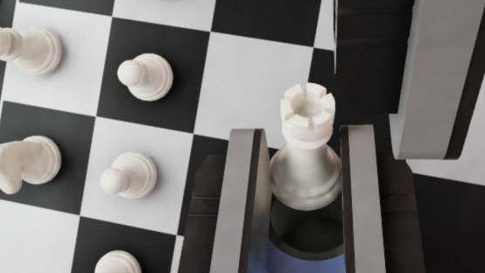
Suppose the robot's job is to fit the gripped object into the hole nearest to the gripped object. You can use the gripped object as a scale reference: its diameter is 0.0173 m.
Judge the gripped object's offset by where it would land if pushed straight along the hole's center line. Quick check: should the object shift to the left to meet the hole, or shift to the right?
It should shift to the right.
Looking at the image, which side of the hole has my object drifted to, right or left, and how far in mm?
Left, 1.4 mm
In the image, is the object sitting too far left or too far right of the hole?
Left
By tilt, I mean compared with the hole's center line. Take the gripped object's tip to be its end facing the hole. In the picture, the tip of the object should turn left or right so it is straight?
right
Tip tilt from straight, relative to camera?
6.9° away from the camera.
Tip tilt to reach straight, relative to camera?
6.9° toward the camera.
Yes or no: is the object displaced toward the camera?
No
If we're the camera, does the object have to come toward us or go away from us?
toward us
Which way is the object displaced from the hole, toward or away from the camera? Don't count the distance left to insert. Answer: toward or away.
away
